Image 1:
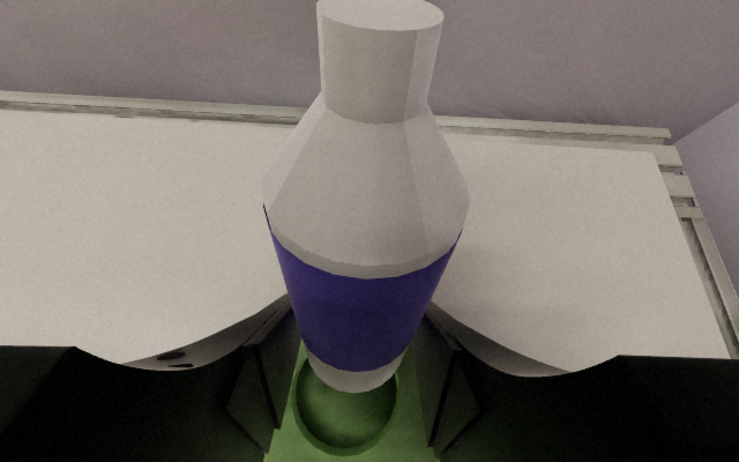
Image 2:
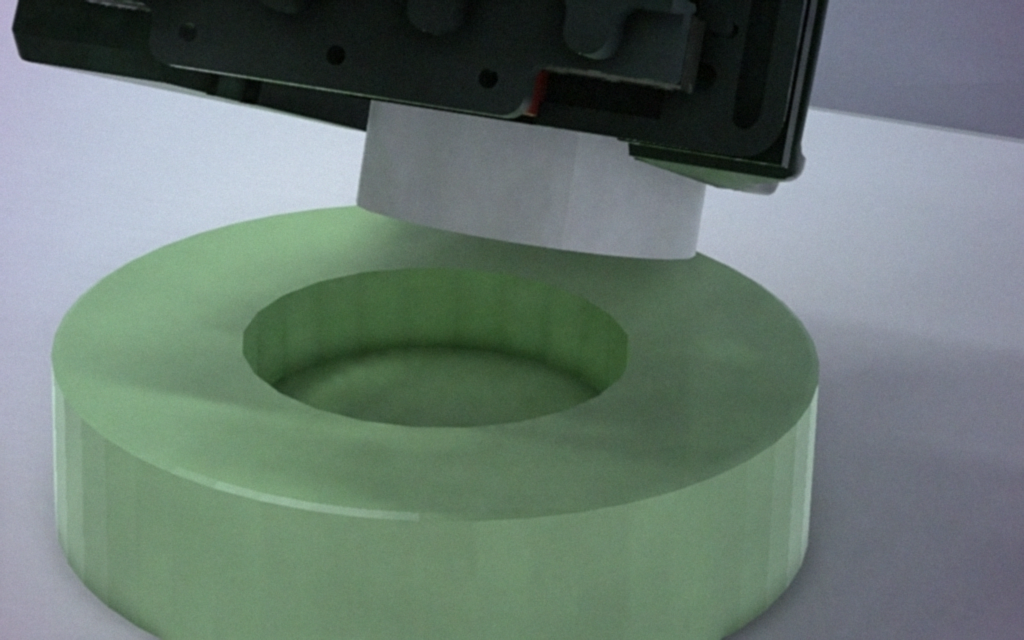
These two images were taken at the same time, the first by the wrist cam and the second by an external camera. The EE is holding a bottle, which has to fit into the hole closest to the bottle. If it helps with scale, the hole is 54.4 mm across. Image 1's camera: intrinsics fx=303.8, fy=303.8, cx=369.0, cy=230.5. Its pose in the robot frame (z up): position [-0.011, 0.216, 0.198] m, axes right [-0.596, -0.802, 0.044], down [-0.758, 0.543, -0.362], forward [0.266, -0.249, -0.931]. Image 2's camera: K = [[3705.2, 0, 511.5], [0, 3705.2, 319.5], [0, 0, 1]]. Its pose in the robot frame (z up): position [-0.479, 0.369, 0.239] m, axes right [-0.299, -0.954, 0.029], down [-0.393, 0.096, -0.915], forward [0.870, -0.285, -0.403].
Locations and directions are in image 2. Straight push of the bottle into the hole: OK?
Not yet. Swing the bottle's rear end 7° left and 17° towards the camera, pivoting on its leading end. Move the bottle 12.2 mm left and 22.1 mm towards the camera. Then guide it straight in.
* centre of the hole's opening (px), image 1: (346, 391)
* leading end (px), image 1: (355, 338)
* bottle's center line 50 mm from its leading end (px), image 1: (359, 290)
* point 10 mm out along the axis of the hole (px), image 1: (345, 394)
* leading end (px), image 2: (525, 228)
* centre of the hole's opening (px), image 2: (436, 344)
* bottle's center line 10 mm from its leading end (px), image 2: (535, 160)
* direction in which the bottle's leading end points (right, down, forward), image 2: [-0.15, 0.98, 0.11]
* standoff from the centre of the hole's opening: 8.8 mm
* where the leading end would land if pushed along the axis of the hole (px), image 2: (523, 284)
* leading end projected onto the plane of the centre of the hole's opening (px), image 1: (355, 339)

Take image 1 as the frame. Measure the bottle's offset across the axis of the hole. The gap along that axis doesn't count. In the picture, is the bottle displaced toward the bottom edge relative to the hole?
No

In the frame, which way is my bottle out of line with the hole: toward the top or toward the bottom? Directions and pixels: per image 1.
top

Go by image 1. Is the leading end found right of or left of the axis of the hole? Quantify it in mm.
right, 4.3 mm

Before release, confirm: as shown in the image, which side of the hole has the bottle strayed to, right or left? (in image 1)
Right
